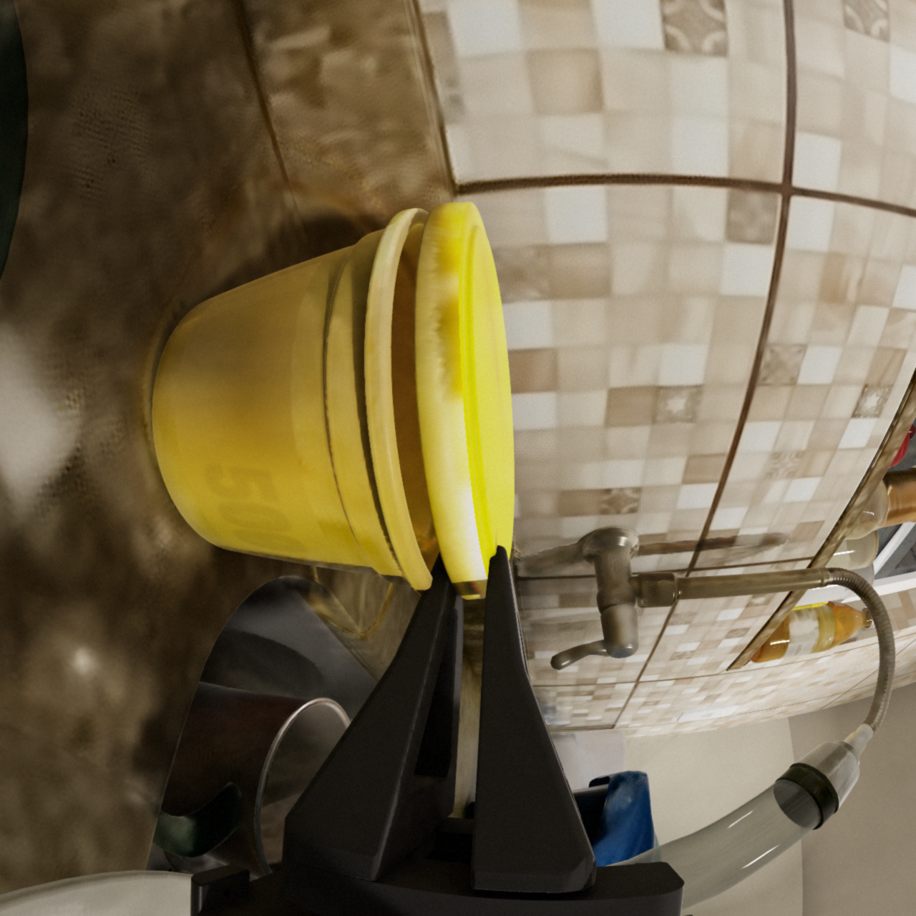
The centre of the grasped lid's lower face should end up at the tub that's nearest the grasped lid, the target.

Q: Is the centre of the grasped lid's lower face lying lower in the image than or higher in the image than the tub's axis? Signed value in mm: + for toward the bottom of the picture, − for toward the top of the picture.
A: -0.7
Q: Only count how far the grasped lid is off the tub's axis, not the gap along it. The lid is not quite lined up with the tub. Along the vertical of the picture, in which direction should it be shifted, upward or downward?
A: Downward
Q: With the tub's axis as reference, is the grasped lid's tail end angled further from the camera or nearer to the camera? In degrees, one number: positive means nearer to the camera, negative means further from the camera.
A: -0.2
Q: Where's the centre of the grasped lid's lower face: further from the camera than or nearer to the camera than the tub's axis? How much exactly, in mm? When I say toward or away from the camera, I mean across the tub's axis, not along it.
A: 5.3 mm further
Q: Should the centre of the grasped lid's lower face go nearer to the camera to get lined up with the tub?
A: Yes
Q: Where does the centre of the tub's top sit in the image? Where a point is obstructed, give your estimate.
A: (450, 404)
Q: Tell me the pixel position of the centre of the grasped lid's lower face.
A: (466, 400)
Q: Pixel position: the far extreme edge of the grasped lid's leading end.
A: (488, 399)
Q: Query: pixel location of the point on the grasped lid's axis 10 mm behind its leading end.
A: (499, 398)
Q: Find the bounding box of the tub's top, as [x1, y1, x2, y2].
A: [386, 209, 479, 601]
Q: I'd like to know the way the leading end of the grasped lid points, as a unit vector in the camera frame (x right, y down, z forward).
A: [-0.98, 0.05, 0.18]
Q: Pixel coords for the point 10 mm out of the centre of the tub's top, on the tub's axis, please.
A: (484, 401)
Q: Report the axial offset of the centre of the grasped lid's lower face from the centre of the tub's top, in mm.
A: 4.0
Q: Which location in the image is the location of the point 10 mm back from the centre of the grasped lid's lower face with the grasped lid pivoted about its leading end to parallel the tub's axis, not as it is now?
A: (499, 398)
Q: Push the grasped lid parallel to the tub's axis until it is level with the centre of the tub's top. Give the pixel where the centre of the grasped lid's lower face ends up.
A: (453, 401)
